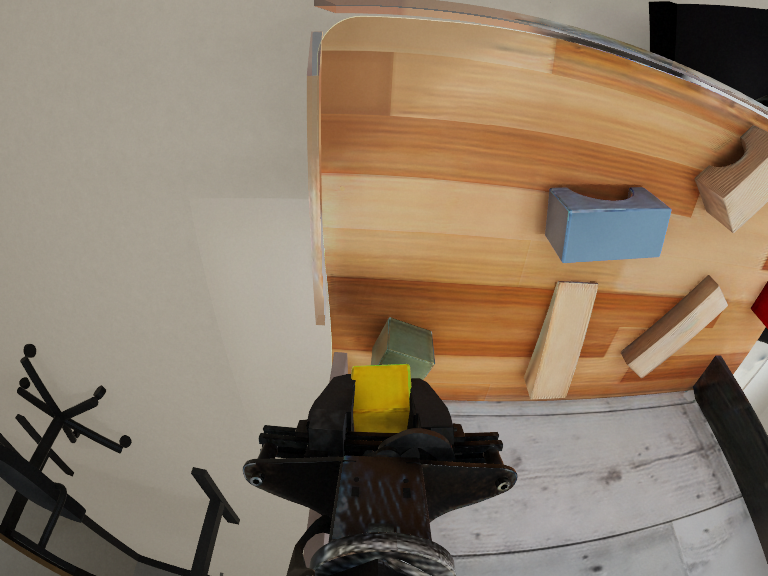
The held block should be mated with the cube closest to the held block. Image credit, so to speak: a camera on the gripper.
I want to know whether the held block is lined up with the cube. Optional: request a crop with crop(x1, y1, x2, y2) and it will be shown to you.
crop(260, 250, 490, 480)
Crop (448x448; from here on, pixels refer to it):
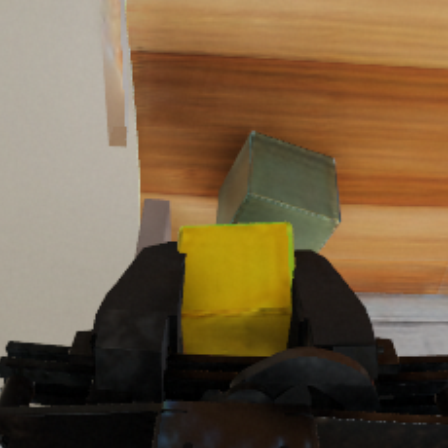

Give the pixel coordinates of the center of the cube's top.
(275, 239)

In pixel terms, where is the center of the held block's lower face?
(238, 258)

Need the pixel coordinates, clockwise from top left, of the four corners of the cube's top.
(248, 193), (343, 222), (299, 280), (211, 255)

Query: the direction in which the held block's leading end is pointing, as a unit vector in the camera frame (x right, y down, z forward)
[0.01, -0.59, 0.81]

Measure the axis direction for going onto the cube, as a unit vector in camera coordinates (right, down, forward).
[0.03, -0.58, 0.81]

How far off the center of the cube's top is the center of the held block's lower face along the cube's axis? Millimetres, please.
21.6 mm

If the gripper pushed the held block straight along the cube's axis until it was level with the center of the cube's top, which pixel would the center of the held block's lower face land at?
(241, 201)

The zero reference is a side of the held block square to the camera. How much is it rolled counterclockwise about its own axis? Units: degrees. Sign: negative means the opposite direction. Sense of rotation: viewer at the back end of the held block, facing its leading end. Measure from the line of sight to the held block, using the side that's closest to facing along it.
4

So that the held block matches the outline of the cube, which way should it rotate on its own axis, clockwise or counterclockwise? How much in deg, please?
26° clockwise

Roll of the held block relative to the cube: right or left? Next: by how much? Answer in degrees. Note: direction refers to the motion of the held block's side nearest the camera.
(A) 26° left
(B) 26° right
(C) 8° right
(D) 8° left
A

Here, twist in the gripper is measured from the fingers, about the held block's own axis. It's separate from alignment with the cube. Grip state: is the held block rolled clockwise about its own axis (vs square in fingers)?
no

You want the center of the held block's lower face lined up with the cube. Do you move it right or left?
right

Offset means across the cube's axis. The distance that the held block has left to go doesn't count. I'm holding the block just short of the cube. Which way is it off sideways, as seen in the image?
Left.

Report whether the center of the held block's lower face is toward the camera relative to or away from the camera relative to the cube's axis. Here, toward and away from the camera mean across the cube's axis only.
toward

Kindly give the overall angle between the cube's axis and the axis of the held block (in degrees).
1
